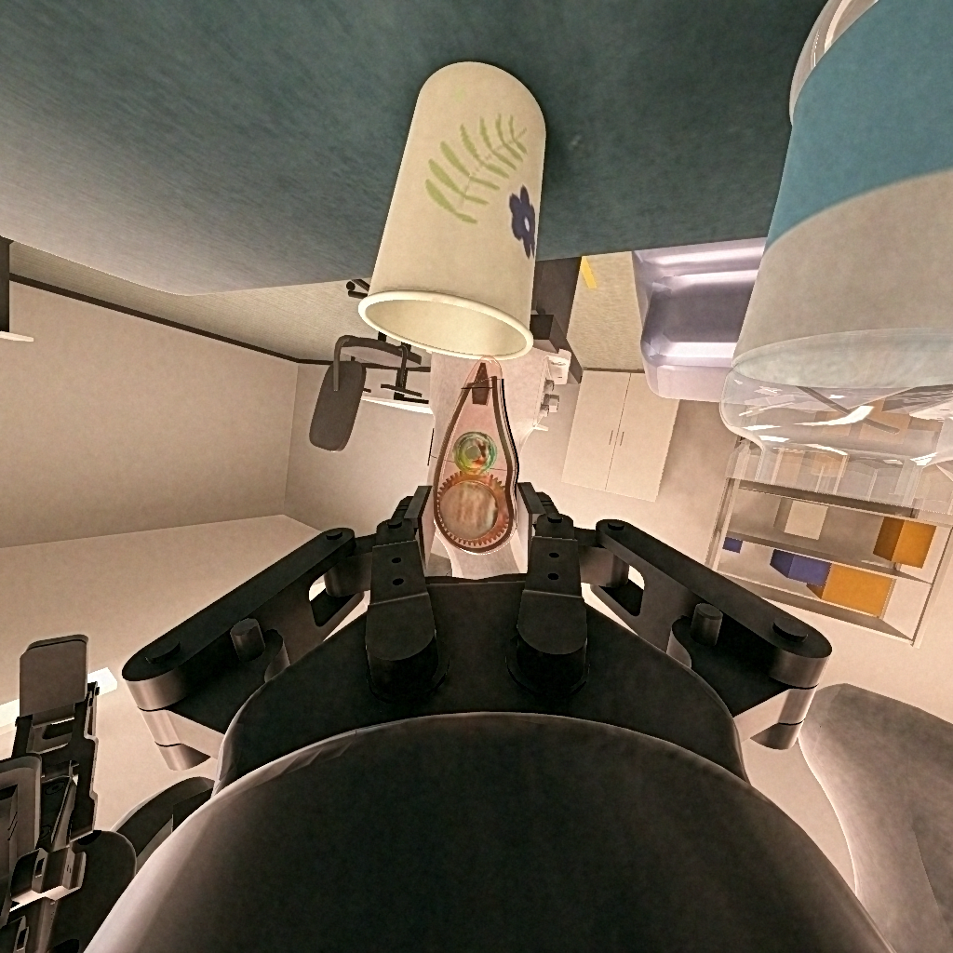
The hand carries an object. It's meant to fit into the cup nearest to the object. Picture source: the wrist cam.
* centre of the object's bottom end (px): (489, 357)
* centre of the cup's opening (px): (450, 335)
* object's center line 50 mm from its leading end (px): (481, 470)
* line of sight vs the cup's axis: 75°
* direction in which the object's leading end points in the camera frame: [0.07, -0.99, -0.13]
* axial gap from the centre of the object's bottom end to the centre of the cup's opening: 6.3 mm
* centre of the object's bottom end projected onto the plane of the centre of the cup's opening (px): (492, 343)
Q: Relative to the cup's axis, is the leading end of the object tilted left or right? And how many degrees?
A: left, 6°
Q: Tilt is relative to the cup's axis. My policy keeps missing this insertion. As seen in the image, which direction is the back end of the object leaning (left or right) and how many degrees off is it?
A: Right, 6 degrees
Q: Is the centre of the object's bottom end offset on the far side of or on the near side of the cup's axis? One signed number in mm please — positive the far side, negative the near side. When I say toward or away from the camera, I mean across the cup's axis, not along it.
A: -1.4
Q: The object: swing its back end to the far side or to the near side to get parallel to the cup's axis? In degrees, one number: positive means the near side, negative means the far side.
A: 0
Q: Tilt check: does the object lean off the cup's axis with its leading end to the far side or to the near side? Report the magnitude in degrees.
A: 0°
